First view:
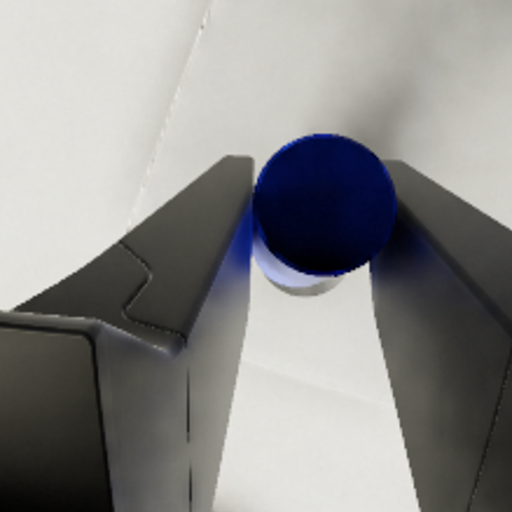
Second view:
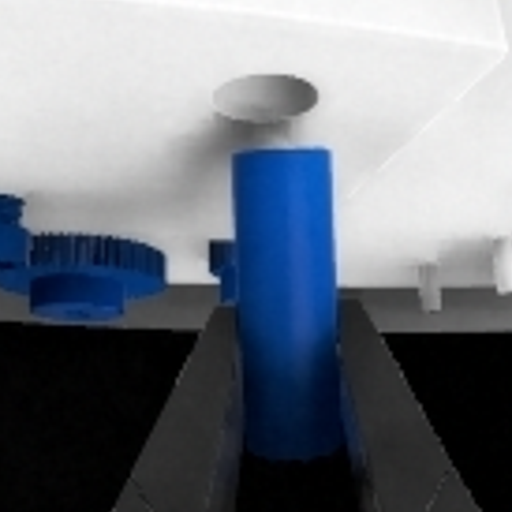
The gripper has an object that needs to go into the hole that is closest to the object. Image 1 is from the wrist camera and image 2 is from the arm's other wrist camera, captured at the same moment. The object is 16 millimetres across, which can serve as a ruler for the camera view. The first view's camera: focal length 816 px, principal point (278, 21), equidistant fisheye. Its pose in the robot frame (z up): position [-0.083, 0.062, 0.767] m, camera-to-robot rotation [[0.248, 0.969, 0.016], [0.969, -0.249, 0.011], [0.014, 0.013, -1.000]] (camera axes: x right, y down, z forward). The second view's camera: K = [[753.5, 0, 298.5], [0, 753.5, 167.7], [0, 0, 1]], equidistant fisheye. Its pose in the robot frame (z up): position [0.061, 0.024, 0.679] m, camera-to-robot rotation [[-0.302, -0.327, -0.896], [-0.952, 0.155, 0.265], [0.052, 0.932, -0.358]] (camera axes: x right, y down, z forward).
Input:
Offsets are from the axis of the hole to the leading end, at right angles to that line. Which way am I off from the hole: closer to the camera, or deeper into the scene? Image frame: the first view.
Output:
Closer to the camera.

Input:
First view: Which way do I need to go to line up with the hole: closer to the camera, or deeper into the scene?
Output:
Deeper into the scene.

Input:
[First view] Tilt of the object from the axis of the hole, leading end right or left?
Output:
Left

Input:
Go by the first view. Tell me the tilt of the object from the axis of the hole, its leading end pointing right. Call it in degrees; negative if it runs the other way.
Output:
-4

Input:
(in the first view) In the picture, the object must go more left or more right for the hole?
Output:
More right

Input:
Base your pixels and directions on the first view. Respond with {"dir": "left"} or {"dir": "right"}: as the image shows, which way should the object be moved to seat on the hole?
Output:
{"dir": "right"}

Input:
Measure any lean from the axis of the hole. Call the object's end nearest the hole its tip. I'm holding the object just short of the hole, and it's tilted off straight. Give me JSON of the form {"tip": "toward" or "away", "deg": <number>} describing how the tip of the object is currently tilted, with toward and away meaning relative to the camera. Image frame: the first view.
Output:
{"tip": "away", "deg": 20}

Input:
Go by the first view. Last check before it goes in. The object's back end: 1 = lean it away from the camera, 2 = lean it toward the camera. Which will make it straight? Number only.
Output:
1
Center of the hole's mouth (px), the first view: (306, 252)
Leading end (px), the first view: (297, 240)
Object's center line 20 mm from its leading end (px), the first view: (306, 228)
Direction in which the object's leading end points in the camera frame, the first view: [-0.04, 0.34, 0.94]
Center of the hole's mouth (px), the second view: (264, 99)
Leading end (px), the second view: (280, 150)
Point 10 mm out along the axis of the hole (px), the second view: (267, 158)
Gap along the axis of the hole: 6.9 mm
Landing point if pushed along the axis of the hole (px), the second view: (278, 110)
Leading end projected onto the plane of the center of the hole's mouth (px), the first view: (296, 229)
